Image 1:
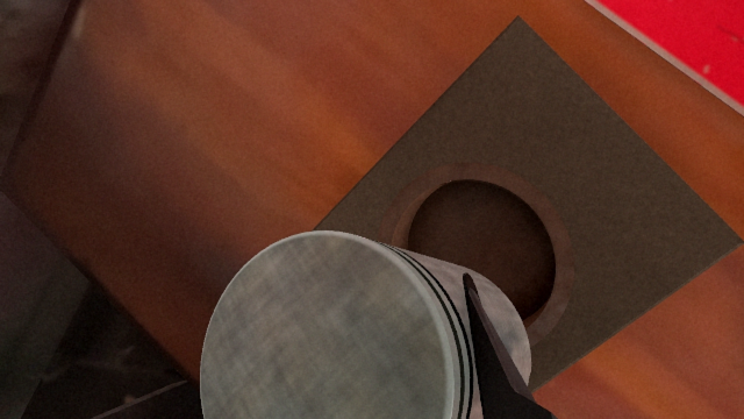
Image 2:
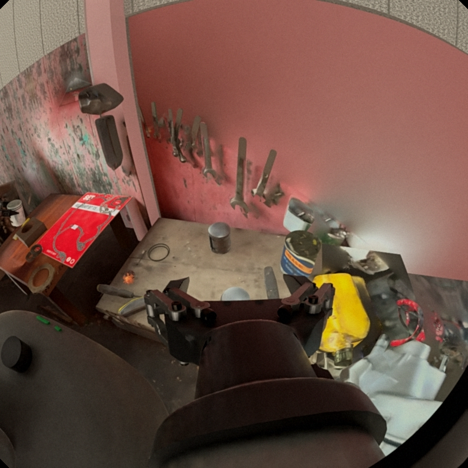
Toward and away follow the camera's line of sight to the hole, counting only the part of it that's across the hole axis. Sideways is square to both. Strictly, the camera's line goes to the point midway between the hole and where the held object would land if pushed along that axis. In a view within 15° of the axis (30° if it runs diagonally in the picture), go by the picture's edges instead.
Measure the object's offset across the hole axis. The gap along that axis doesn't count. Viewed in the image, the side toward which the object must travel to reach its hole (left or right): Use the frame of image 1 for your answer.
Right
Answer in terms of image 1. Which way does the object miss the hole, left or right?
left
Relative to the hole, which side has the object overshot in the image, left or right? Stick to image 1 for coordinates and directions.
Left
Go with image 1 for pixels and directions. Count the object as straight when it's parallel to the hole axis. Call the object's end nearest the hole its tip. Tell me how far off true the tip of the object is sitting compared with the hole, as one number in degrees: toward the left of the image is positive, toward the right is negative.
-3°
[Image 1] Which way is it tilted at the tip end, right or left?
right
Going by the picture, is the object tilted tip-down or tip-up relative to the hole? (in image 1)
tip-down
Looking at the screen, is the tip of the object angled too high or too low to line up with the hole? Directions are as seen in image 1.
Too low
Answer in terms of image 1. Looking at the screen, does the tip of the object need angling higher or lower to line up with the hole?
Higher
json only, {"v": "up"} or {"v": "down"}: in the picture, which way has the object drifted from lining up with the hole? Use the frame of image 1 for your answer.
{"v": "down"}
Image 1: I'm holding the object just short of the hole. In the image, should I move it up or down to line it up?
up
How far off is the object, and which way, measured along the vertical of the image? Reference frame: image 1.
21.6 mm toward the bottom
